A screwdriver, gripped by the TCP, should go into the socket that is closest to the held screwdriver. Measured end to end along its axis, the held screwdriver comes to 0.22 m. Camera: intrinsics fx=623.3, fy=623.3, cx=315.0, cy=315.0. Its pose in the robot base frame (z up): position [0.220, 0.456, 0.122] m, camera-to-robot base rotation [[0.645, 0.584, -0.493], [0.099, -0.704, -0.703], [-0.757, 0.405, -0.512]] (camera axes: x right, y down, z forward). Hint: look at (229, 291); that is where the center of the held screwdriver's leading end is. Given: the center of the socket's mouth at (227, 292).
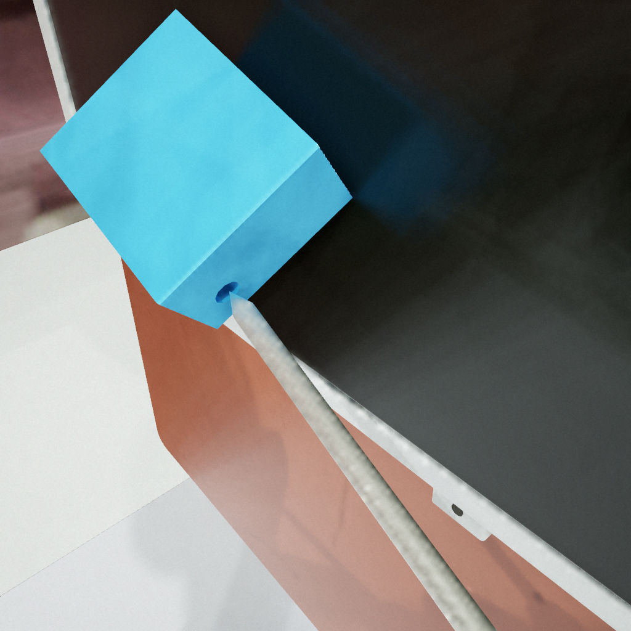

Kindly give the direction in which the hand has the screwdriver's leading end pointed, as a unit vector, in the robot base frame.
[-0.99, 0.06, -0.12]
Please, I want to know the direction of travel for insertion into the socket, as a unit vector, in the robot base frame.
[-0.99, 0.17, 0.00]
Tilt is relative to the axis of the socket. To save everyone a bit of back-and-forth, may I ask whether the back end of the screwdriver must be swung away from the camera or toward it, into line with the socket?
Away
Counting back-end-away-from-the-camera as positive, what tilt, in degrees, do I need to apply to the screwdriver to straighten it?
8 degrees
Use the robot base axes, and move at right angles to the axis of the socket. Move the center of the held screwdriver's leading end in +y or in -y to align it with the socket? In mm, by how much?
0 mm
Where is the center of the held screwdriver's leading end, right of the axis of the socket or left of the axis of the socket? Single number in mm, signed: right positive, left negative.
0
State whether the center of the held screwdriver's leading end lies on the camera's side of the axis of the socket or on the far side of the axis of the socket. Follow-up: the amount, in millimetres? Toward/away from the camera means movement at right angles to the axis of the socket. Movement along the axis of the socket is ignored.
0 mm
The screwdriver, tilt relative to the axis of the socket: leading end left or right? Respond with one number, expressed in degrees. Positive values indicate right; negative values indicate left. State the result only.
3
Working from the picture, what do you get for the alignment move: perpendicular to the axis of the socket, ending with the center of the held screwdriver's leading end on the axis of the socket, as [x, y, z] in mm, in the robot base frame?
[-0.1, -0.3, 0.2]
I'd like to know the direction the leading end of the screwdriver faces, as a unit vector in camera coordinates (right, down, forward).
[-0.54, -0.67, 0.50]
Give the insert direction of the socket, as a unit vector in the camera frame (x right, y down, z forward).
[-0.62, -0.69, 0.37]
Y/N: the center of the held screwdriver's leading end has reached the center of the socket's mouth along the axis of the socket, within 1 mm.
yes
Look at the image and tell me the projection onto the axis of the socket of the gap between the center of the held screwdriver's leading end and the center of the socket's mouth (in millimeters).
0 mm
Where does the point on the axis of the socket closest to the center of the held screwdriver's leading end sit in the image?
(227, 292)
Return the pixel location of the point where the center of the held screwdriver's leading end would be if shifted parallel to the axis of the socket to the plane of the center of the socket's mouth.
(229, 291)
